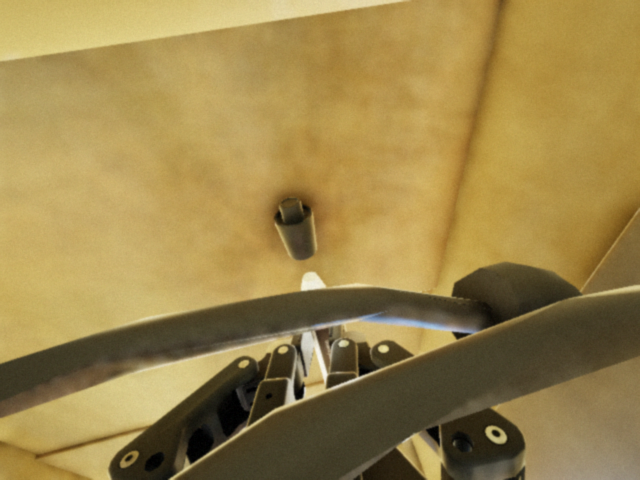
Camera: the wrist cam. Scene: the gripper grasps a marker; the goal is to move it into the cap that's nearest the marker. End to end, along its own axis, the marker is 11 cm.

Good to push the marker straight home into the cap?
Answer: No. Swing the marker's back end 5° farther from the camera, pivoting on its leading end. Shift the marker 9 mm farther from the camera. Then guide it straight in.

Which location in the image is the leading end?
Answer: (309, 276)

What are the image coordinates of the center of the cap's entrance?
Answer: (302, 250)

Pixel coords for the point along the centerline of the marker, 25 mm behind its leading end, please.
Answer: (318, 308)

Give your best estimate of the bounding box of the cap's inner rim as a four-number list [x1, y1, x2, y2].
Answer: [289, 241, 316, 260]

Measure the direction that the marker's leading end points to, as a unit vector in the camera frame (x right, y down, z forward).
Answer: [-0.17, -0.82, -0.55]

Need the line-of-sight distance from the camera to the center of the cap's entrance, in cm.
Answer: 14.4 cm

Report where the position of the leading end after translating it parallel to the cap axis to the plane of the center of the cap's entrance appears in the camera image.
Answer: (305, 260)
